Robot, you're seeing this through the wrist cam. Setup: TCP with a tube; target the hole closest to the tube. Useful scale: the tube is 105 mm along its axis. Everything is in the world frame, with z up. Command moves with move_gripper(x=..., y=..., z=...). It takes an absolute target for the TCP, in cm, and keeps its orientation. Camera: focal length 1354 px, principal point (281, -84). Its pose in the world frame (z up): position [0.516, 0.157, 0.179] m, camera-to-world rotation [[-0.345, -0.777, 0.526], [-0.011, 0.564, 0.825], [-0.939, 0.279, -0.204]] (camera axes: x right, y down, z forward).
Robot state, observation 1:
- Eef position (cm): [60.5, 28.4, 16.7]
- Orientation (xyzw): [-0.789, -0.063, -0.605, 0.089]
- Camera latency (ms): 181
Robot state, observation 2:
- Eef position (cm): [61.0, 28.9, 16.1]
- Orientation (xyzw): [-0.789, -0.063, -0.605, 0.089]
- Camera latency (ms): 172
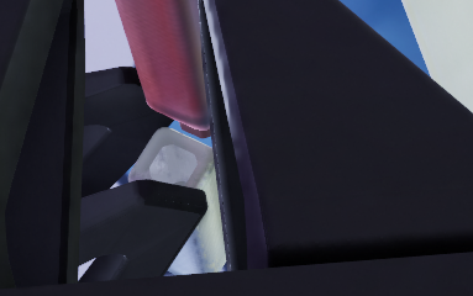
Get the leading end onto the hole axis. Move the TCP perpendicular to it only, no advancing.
move_gripper(x=60.5, y=28.9, z=16.8)

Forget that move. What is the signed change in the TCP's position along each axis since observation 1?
[0.5, 0.5, -0.6]

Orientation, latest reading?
[-0.789, -0.063, -0.605, 0.089]

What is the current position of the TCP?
[61.0, 28.9, 16.1]
